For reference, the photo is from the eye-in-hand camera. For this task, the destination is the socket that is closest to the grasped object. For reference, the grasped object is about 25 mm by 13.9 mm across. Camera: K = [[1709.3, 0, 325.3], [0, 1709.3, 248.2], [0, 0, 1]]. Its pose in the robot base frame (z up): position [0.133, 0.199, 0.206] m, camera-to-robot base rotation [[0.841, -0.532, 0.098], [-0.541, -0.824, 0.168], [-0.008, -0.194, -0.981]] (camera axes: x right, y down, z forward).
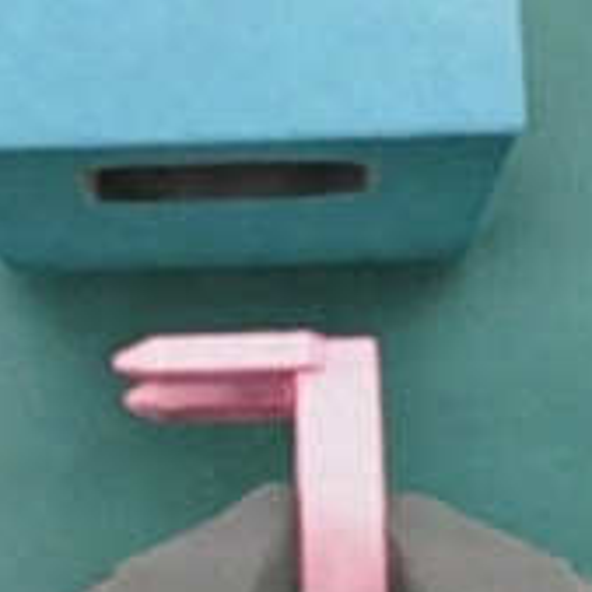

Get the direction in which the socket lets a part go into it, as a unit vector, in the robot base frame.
[0.51, 0.86, 0.00]

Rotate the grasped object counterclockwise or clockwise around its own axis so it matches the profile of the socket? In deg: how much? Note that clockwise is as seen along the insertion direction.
Counterclockwise, 0.2°

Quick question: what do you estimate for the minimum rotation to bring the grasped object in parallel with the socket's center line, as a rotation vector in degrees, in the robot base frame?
[13, -8, 0]

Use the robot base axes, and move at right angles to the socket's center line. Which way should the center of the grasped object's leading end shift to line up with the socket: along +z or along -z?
+z

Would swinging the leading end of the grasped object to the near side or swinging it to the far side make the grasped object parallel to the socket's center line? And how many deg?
Near side, 15.6°

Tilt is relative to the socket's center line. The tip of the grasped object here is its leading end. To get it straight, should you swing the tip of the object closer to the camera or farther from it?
closer

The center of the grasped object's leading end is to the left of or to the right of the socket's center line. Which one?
Right

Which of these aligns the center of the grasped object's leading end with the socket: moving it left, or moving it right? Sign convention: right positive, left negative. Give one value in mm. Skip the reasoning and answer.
-1.5

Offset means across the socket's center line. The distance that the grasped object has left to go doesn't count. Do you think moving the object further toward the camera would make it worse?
No

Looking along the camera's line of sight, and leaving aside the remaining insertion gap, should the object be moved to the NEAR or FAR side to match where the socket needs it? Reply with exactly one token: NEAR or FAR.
NEAR
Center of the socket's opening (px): [228, 182]
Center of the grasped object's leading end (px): [248, 363]
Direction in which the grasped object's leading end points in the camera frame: [-0.04, -0.89, 0.45]
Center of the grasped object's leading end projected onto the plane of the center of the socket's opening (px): [244, 197]
